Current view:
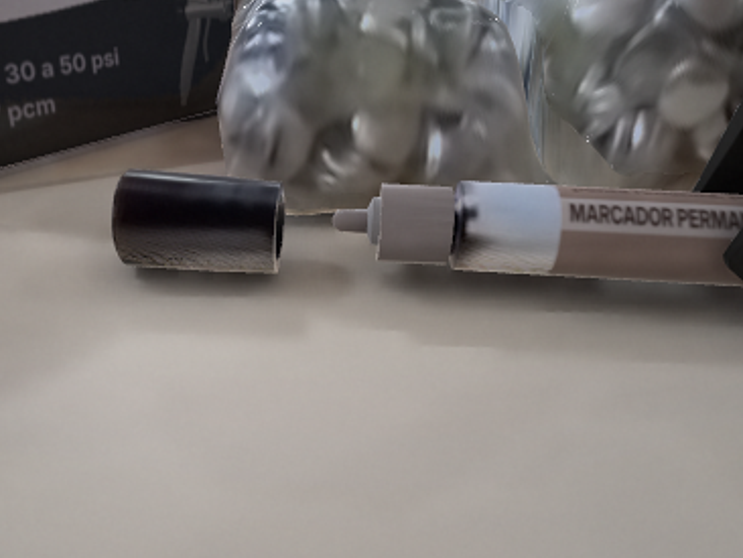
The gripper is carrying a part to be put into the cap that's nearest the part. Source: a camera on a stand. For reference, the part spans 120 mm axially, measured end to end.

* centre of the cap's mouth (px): [279, 228]
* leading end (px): [332, 220]
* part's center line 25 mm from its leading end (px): [455, 227]
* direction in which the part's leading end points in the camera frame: [-1.00, -0.06, 0.04]
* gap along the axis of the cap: 11 mm
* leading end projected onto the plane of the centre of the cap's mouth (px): [280, 216]
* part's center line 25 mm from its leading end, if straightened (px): [455, 229]
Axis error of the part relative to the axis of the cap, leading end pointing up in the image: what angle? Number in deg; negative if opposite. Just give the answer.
-1
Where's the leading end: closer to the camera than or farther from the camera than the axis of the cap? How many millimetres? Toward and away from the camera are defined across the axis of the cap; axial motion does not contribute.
Unclear from this view: probably between 5 mm closer and 11 mm farther. A closer look or another angle would help.
